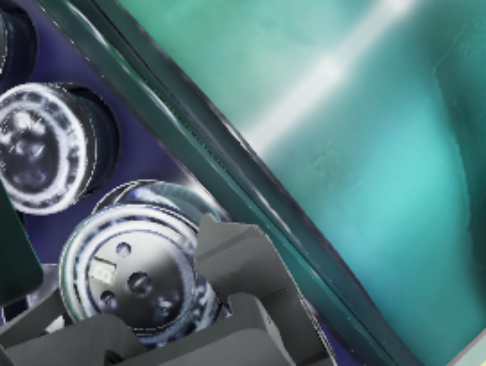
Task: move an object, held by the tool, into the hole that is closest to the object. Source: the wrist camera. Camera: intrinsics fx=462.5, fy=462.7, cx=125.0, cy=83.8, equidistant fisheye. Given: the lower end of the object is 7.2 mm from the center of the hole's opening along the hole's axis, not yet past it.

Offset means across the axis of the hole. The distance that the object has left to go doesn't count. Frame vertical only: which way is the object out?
Toward the top

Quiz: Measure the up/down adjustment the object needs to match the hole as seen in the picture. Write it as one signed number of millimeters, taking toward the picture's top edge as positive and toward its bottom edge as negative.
-2.1 mm

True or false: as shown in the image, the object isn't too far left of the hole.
True

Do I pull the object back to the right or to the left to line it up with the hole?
left

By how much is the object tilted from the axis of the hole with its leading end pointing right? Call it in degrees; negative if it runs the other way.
-2

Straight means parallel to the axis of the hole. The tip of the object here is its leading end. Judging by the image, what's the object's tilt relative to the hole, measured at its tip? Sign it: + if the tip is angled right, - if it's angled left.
-2°

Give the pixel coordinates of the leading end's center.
(163, 243)

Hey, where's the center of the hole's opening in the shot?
(147, 242)

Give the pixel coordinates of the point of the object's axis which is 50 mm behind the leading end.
(147, 269)

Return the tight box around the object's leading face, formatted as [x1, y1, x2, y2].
[102, 182, 225, 300]

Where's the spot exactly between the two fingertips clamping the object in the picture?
(139, 261)

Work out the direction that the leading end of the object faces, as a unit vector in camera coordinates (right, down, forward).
[0.22, 0.09, 0.97]

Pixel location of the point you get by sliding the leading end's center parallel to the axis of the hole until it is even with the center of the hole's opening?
(165, 240)

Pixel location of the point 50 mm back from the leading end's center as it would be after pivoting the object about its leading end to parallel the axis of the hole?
(144, 270)

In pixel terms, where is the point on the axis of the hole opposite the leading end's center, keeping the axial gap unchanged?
(144, 245)
